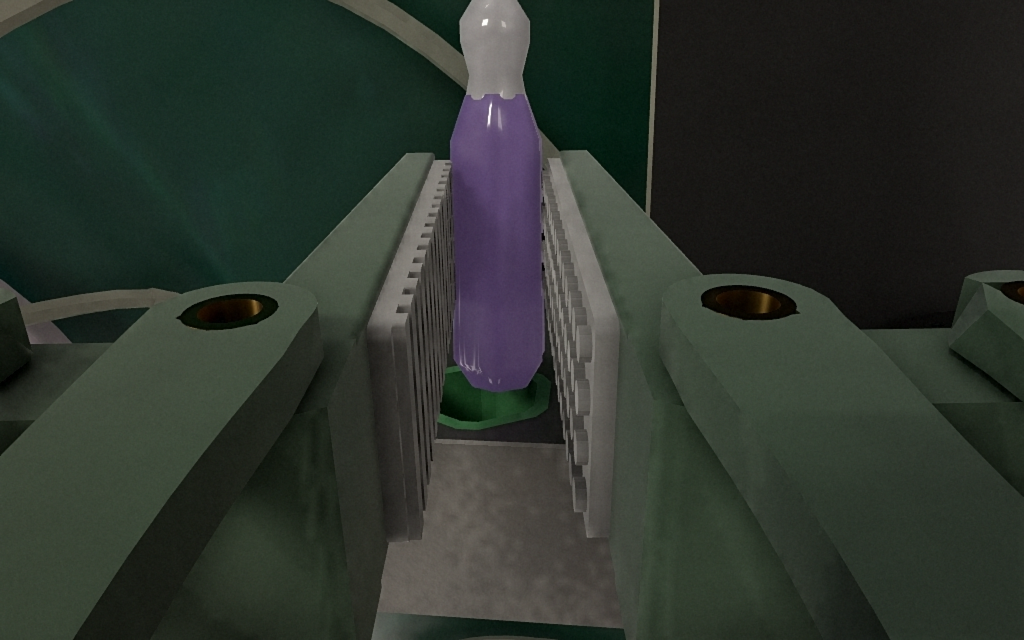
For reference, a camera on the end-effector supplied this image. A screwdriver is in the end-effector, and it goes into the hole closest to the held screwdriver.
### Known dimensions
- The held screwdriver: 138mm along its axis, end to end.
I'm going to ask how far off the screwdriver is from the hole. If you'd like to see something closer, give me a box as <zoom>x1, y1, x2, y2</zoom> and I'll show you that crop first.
<zoom>210, 60, 640, 490</zoom>
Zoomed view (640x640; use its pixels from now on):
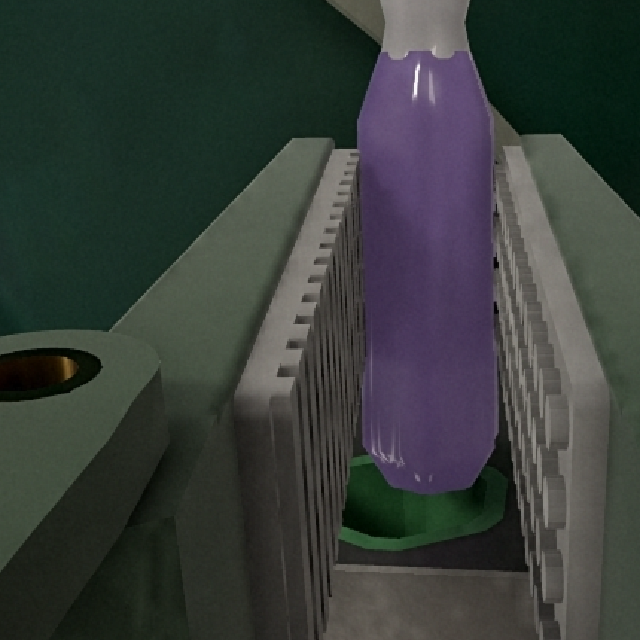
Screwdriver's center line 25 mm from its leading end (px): (429, 267)
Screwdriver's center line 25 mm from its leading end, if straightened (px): (427, 272)
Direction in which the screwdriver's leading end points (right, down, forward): [0.01, 0.97, 0.25]
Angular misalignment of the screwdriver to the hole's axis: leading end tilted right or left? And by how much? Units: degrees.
0.5° left
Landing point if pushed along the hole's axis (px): (432, 497)
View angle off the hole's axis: 63.1°
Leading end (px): (432, 478)
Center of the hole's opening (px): (401, 494)
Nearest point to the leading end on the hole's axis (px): (400, 476)
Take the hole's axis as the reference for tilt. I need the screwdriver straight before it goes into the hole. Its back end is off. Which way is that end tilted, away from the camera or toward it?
Away from the camera.
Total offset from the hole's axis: 4 mm
